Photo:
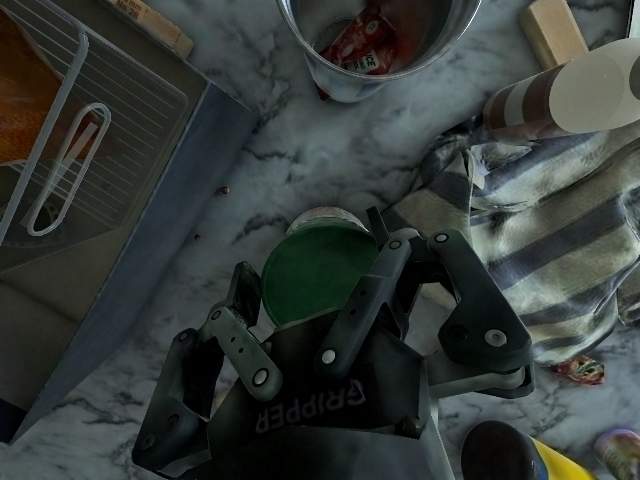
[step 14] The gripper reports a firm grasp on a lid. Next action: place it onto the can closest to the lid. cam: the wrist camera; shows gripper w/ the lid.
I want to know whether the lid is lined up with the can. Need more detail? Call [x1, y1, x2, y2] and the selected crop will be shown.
[240, 160, 450, 370]
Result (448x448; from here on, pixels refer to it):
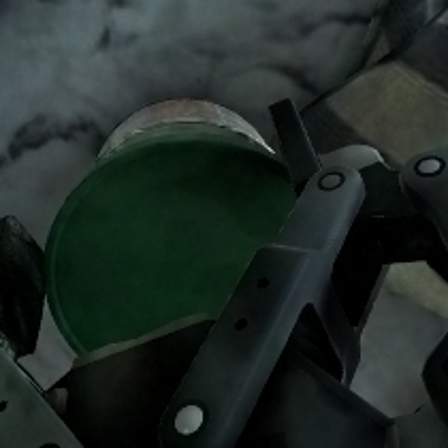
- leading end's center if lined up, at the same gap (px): (192, 271)
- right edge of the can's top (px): (311, 226)
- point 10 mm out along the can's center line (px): (190, 248)
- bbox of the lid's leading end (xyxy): [47, 133, 344, 392]
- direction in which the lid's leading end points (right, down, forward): [0.06, -0.36, 0.93]
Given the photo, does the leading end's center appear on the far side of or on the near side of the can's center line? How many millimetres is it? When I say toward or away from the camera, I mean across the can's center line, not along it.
0.9 mm to the far side
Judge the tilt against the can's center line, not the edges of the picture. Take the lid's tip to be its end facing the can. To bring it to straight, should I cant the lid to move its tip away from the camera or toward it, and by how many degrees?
Tip away from the camera, 7°
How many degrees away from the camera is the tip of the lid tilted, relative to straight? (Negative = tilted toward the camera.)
-7°
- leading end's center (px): (194, 273)
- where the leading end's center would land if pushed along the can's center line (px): (191, 241)
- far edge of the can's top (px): (200, 349)
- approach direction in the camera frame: [0.00, -0.23, 0.97]
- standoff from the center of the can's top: 29.5 mm
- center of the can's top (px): (189, 238)
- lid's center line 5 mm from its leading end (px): (194, 282)
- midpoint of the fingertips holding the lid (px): (147, 166)
